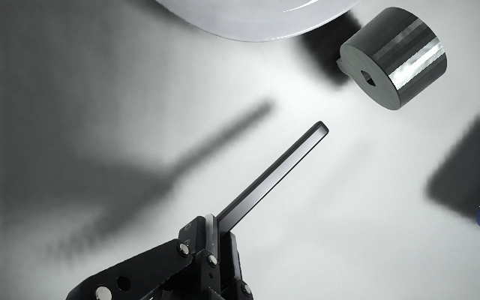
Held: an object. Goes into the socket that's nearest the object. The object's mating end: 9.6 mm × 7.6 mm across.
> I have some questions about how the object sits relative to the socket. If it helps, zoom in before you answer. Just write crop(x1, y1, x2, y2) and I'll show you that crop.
crop(270, 50, 420, 200)
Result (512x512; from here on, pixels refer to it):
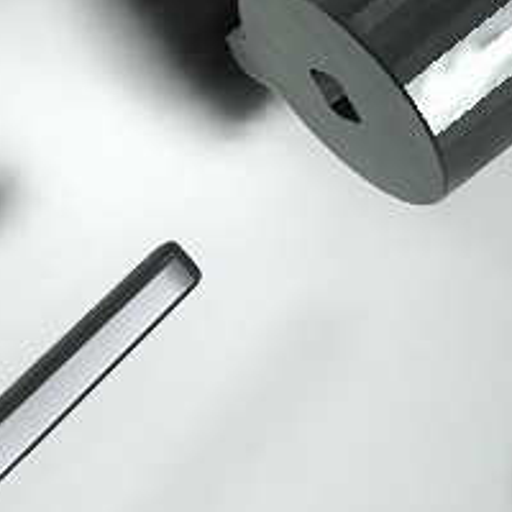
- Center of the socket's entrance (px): (335, 96)
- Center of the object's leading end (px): (187, 255)
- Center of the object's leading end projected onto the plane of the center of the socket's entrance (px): (359, 115)
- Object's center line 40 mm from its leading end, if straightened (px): (13, 397)
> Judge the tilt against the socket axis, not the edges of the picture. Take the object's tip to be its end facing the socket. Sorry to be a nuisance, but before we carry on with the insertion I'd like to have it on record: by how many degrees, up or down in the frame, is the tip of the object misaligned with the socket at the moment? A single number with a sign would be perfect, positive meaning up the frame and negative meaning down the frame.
+4.6°
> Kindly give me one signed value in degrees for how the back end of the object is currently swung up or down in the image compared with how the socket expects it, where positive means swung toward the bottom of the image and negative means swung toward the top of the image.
+4.6°
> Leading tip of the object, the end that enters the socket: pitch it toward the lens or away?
Toward the lens
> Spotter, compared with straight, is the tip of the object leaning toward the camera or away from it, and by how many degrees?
Away from the camera, 8.6°
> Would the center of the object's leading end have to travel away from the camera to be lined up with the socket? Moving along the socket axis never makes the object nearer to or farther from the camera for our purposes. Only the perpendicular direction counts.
Yes
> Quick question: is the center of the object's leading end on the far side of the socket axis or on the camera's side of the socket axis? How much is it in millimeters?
Camera's side, 2.9 mm
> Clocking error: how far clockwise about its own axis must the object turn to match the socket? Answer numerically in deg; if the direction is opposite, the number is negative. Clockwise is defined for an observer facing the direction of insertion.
14.0
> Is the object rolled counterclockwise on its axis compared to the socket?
Yes
